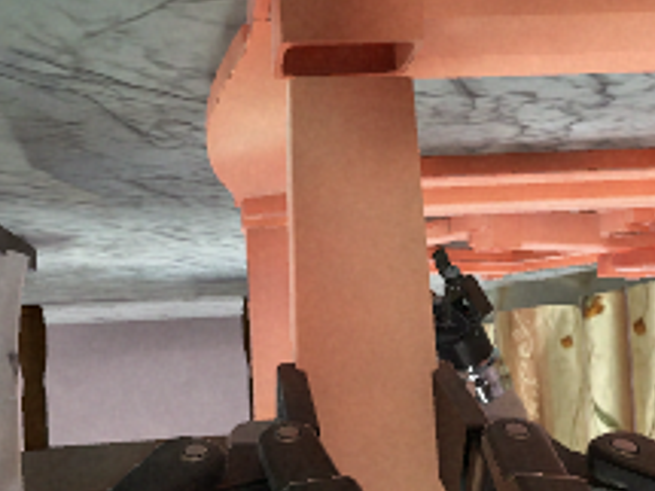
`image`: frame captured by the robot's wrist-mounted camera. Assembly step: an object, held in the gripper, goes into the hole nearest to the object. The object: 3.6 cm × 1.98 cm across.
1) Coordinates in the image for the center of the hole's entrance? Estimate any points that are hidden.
(345, 59)
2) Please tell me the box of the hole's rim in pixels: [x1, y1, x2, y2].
[278, 41, 419, 76]
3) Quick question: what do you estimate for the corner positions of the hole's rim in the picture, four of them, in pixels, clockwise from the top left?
(285, 44), (419, 41), (398, 72), (278, 76)
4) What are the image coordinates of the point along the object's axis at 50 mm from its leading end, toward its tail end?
(355, 254)
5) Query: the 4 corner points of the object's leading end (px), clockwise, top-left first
(288, 77), (414, 76), (399, 116), (285, 117)
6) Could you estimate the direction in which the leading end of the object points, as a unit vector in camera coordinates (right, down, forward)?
[-0.01, -0.97, 0.26]
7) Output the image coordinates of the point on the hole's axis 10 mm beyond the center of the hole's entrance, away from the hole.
(347, 94)
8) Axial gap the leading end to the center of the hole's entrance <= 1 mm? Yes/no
no
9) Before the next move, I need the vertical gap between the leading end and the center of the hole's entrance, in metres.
0.0079 m
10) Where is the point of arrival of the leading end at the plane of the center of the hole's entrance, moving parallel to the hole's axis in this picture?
(345, 71)
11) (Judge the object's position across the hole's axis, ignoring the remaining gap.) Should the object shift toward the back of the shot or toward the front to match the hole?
Toward the front
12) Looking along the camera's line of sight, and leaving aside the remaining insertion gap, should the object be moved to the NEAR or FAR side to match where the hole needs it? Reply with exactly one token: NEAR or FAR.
NEAR
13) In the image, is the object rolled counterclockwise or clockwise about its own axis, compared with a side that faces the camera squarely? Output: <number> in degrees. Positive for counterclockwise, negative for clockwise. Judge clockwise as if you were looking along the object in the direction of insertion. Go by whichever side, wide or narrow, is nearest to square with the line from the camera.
-9.8
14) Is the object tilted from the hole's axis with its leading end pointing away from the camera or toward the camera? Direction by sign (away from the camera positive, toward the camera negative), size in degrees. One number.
13.7
